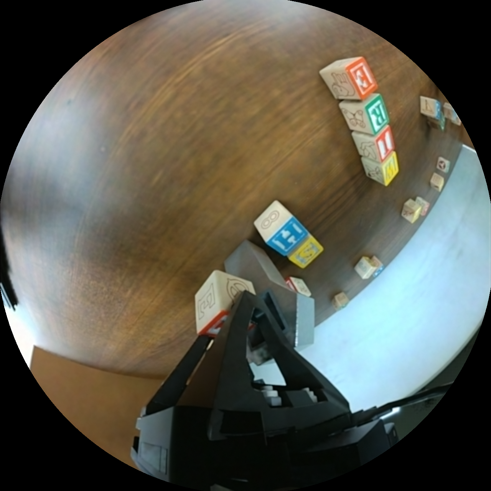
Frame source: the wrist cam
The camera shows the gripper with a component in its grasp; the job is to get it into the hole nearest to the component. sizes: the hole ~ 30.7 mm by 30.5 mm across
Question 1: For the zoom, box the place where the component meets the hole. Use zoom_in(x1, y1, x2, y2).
zoom_in(180, 250, 310, 380)
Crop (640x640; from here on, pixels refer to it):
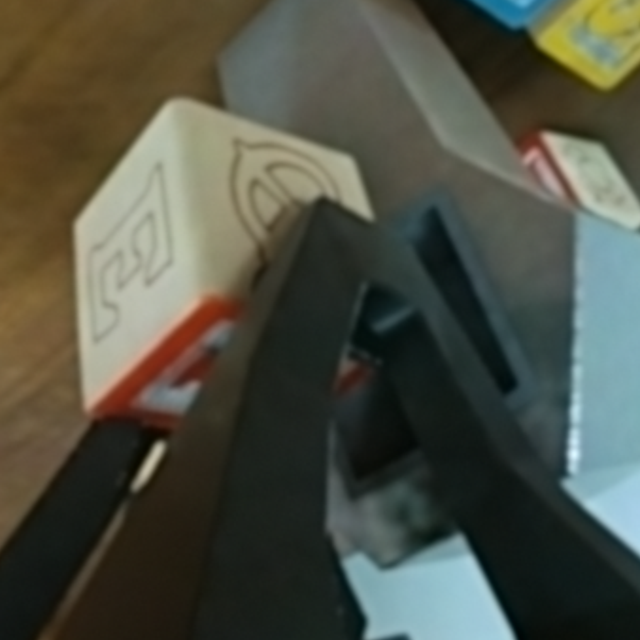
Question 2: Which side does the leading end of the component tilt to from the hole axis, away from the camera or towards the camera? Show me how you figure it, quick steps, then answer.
If it were straight, the component would be seen about 45° from end-on
It's seen about 53° from end-on
Its rear end leans 53 - 45 = 8° away from the camera, so its leading end points towards the camera
So: towards
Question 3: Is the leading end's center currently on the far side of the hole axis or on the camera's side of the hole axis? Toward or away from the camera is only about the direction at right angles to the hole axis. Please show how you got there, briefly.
Leading end at [319, 301], hole at [396, 346]
Gap along the axis ≈ 12.3 mm
Pushed straight in, it lands at [377, 312]
Its miss has a component of 25.1 px away from the camera
Scale that way ≈ 5.21 px/mm
Offset = 25.1 / 5.21 = 4.8 mm
So: far side
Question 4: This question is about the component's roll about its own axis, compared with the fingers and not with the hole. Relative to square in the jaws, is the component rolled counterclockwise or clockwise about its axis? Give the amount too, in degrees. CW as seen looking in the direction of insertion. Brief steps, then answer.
Across its leading end, its midline runs from [297, 219] to [344, 395]
Square in the fingers, that would run from [298, 218] to [342, 396]
So it's rolled about 1° counterclockwise
So: 1° counterclockwise
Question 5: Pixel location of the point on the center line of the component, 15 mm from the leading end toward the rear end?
[227, 281]
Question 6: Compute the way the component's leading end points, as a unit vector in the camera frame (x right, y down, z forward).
[0.78, 0.38, 0.50]
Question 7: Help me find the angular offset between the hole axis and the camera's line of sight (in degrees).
40
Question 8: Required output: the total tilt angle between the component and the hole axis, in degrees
8
